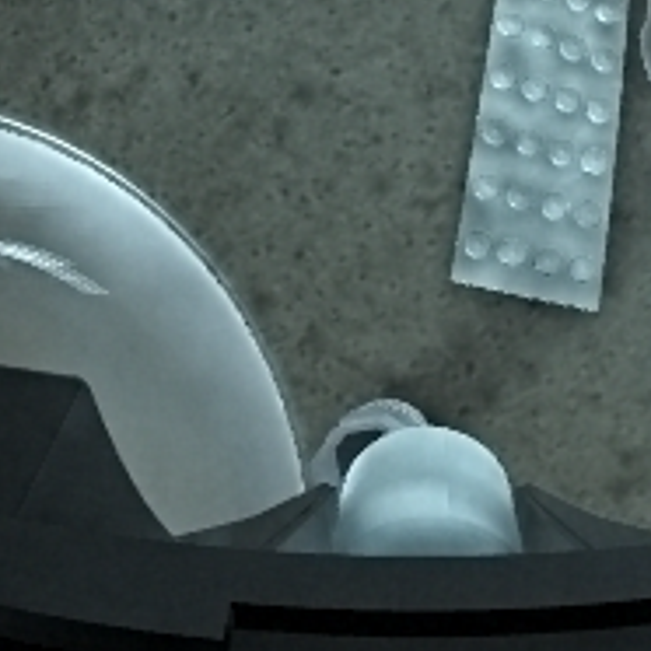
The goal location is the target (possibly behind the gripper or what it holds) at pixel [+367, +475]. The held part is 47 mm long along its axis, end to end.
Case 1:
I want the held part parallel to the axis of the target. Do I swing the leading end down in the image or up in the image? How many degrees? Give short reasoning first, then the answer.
Leading end at (426, 495)
20 mm back along its center line: (426, 537)
If it were straight, that would be at (426, 509)
The difference has a component of 28.2 px down in the image
At about 5.63 px/mm, that's 28.2 / 5.63 = 5.0 mm
Its tail end leans asin(5.0 / 20) = 14° that way, so its leading end points up in the image
So: Down, 14°
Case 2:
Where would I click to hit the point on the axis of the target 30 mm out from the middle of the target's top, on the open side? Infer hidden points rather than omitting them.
(357, 491)
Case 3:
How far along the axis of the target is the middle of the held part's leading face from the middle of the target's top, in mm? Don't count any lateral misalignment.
Can't tell exactly when looking along the axis: about 17 to 40 mm. A look from the side would help.
